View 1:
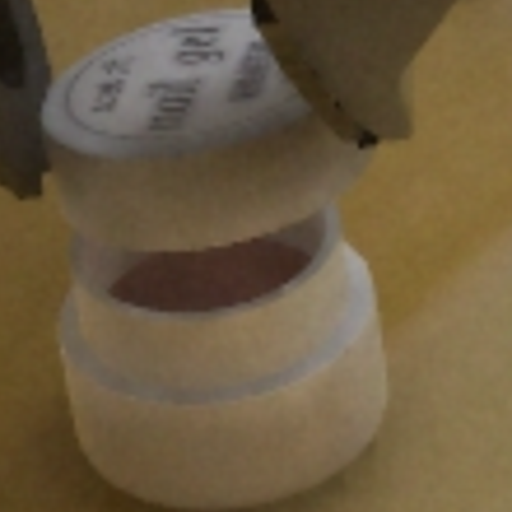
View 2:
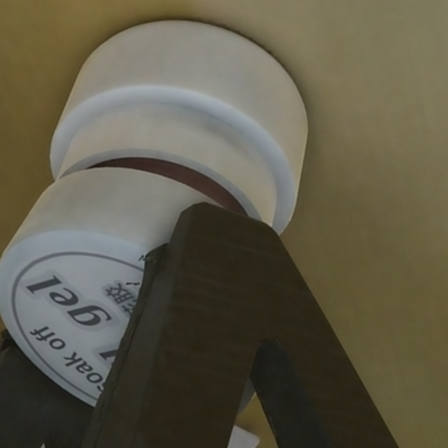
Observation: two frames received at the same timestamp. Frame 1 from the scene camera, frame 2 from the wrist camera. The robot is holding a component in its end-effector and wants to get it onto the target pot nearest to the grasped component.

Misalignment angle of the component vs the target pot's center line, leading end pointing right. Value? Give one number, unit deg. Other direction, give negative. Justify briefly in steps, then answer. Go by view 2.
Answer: Leading end at (154, 271)
10 mm back along its center line: (123, 331)
If it were straight, that would be at (136, 335)
The difference has a component of 13.6 px left
At about 8.6 px/mm, that's 13.6 / 8.6 = 1.6 mm
Its tail end leans asin(1.6 / 10) = 9° that way, so its leading end points right
Final answer: +9

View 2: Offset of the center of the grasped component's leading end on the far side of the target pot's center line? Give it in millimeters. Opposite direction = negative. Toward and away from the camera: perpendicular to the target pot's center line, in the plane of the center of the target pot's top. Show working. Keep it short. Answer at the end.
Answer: View 2: leading end at (154, 271), target pot at (155, 230)
View 1: leading end at (216, 173), target pot at (203, 237)
Let g be the gap along the axis, d the offset away from view 2's camera, and s the offset to the right in view 2
s ≈ 1.2 mm
In view 2 it looks 4.8 mm out along the axis: 0.75 g + 0.66 d = 4.8
In view 1 it looks 2.4 mm across the axis (right is positive): -0.96 d + 0.29 s = 2.4
Solving: g = 8.3 mm, d = -2.1 mm
Final answer: -2.1
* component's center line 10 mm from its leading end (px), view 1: (197, 88)
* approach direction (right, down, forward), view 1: [0.15, 0.79, 0.59]
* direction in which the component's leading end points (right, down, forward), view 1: [0.21, 0.86, 0.46]
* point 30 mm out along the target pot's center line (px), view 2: (99, 427)
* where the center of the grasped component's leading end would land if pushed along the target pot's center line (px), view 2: (167, 222)
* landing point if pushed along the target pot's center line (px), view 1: (227, 236)

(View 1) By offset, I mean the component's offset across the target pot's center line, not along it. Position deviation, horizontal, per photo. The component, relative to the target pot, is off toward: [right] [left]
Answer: Right

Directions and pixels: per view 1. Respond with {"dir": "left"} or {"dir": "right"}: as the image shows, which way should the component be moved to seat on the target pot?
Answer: {"dir": "left"}
